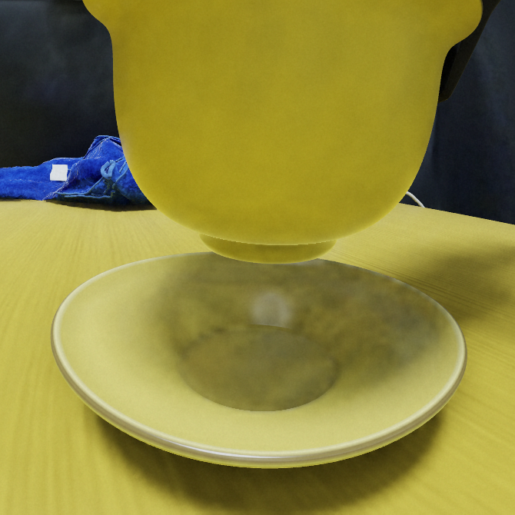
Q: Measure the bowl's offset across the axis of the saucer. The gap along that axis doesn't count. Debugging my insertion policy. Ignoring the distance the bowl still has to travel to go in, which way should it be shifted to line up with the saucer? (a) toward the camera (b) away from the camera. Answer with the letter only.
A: a

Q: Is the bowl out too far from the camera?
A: Yes

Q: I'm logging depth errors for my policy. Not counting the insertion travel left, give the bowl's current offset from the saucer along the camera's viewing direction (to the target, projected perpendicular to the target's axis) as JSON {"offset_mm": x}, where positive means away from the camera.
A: {"offset_mm": 7.5}

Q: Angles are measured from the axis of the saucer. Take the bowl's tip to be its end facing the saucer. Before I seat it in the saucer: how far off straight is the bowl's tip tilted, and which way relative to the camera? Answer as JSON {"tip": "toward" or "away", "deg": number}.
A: {"tip": "away", "deg": 6.5}

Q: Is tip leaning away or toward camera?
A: away

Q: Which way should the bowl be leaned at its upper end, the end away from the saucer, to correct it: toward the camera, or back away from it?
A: Back away from it
